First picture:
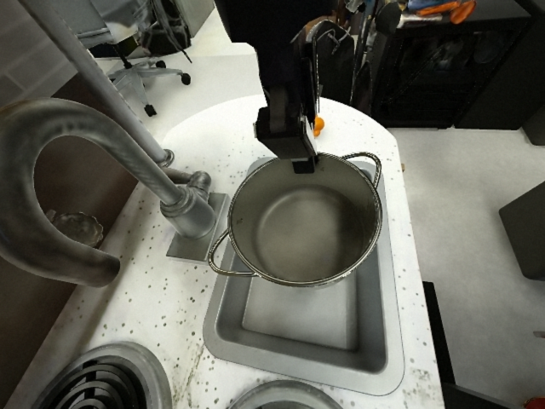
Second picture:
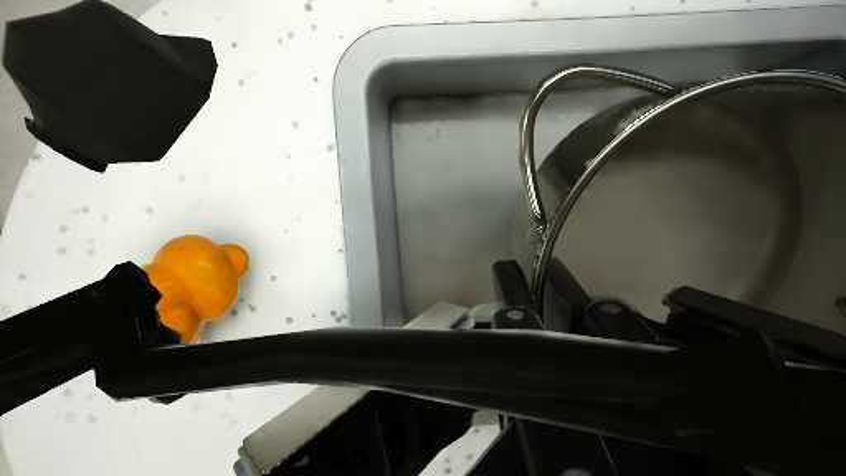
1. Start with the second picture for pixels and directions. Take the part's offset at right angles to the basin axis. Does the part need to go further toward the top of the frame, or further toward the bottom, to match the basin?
Further toward the bottom

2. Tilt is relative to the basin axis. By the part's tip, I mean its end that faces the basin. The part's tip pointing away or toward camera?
toward

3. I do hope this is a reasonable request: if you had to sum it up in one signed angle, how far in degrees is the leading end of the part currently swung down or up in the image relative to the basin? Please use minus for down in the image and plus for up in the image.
+6°

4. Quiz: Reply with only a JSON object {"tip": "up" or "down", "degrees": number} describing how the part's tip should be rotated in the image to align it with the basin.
{"tip": "down", "degrees": 6}

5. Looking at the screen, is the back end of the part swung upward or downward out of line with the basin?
downward
